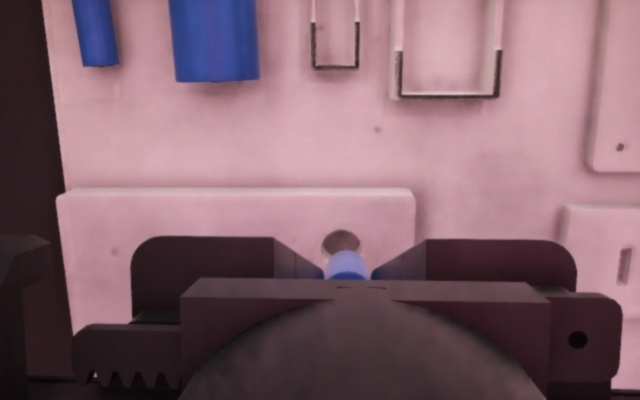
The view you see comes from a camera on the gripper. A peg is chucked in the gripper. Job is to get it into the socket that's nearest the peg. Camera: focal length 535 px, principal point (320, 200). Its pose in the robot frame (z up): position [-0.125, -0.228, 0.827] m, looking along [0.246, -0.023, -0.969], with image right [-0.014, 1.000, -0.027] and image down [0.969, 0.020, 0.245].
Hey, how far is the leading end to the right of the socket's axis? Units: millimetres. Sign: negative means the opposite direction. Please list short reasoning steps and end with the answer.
Leading end at (346, 270), socket at (341, 249)
Gap along the axis ≈ 19.9 mm
Pushed straight in, it lands at (345, 253)
Its miss has a component of 4.0 px to the right
Scale that way ≈ 2.37 px/mm
Offset = 4.0 / 2.37 = 1.7 mm
Answer: 1.7

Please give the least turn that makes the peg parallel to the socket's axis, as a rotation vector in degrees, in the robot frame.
[-1, 12, 0]

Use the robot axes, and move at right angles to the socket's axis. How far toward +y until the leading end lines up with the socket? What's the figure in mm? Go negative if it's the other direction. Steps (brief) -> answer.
Move to the right ≈ -1.7 mm, along [-0.07, 1.00, 0.00]
Move further from the camera ≈ -1.6 mm, along [1.00, 0.07, 0.00]
y: -1.7 × 1.0 + -1.6 × 0.07 = -1.8 mm
Answer: -1.8

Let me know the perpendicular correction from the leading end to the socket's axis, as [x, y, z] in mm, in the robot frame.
[-1.4, -1.8, 0.0]

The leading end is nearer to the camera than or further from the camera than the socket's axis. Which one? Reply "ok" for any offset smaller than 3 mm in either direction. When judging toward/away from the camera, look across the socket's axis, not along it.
ok

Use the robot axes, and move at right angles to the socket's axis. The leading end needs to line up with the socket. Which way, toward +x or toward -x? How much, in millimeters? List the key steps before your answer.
Move to the right ≈ -1.7 mm, along [-0.07, 1.00, 0.00]
Move further from the camera ≈ -1.6 mm, along [1.00, 0.07, 0.00]
x: -1.7 × -0.07 + -1.6 × 1.0 = -1.5 mm
Answer: -x, 1.5 mm

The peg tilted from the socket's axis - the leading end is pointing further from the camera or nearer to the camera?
Further

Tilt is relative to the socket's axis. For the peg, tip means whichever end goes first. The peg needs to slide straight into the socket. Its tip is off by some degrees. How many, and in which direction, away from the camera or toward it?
12 degrees, away from the camera.
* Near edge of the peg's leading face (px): (345, 250)
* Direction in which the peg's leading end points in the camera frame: [0.04, -0.03, 1.00]
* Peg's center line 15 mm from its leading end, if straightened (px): (347, 286)
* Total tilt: 12 degrees
